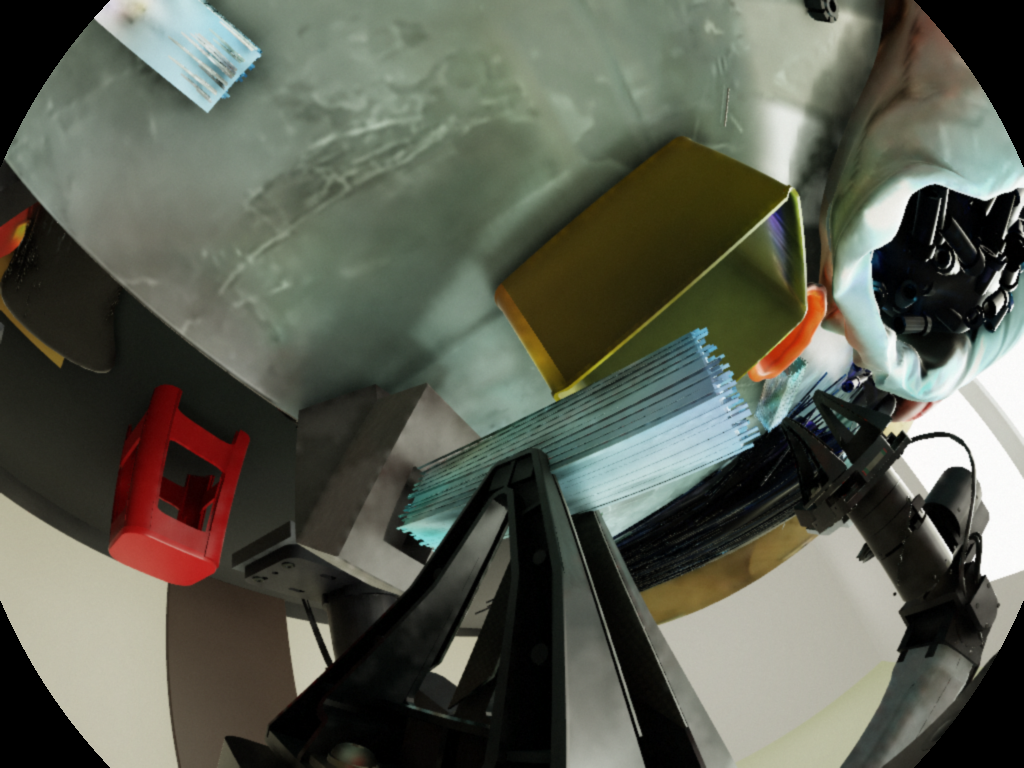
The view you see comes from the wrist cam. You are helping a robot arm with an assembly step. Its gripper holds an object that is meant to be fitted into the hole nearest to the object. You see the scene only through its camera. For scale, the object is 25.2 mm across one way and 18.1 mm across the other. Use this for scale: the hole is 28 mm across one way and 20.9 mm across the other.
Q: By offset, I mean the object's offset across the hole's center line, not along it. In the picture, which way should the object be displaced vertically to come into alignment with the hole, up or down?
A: Down

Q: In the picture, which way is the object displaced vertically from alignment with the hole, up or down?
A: Up

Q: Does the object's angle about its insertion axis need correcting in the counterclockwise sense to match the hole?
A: Yes.

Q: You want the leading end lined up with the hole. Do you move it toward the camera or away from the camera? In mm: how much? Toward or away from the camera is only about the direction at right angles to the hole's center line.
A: away, 0.8 mm

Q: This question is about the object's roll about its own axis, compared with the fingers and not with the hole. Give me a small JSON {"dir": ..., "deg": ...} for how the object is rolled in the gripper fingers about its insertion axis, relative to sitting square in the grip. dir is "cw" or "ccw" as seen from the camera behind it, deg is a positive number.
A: {"dir": "cw", "deg": 6}

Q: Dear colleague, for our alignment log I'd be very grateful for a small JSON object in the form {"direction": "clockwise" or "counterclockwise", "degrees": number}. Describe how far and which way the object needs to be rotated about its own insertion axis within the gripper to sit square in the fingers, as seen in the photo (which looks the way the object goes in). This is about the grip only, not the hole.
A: {"direction": "counterclockwise", "degrees": 6}

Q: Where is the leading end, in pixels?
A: (425,510)

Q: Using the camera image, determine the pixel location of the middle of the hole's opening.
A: (419,516)

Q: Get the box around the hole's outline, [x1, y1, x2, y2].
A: [379, 465, 453, 565]

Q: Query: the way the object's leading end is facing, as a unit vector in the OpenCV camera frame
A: [-0.75, 0.44, 0.49]

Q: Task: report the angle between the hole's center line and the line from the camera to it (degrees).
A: 39°

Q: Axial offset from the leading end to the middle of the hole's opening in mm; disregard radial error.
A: 4.1 mm
